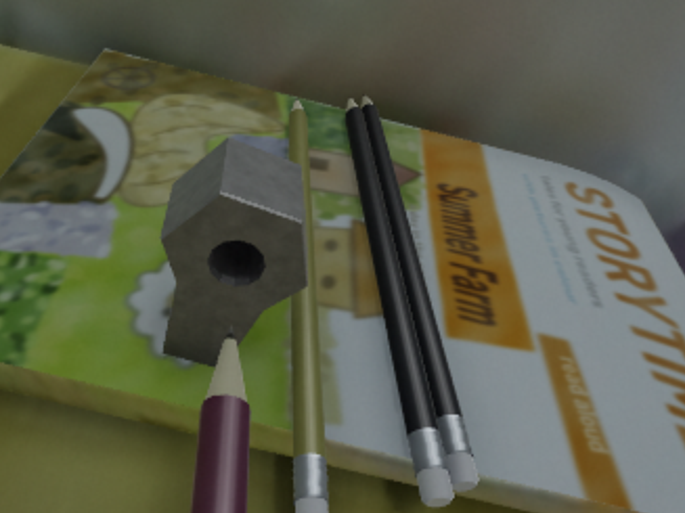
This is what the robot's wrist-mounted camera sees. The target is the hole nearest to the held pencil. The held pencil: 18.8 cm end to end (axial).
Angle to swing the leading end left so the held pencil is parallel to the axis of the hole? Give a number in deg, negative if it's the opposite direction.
-1
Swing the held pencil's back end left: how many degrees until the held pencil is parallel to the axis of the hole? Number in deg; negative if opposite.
1
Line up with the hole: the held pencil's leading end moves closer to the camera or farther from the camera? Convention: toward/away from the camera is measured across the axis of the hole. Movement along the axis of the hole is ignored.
Farther
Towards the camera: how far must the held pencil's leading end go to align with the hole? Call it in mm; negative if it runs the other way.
-3.7
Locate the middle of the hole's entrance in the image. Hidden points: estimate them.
(236, 264)
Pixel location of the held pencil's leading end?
(231, 324)
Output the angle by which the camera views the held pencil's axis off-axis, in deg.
47
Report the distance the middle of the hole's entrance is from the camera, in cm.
10.2 cm
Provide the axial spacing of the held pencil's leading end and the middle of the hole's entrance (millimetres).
19.6
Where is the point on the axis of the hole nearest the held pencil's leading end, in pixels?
(229, 338)
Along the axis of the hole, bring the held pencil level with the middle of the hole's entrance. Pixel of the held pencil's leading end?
(238, 249)
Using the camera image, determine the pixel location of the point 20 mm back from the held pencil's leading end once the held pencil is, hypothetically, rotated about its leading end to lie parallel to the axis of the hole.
(221, 424)
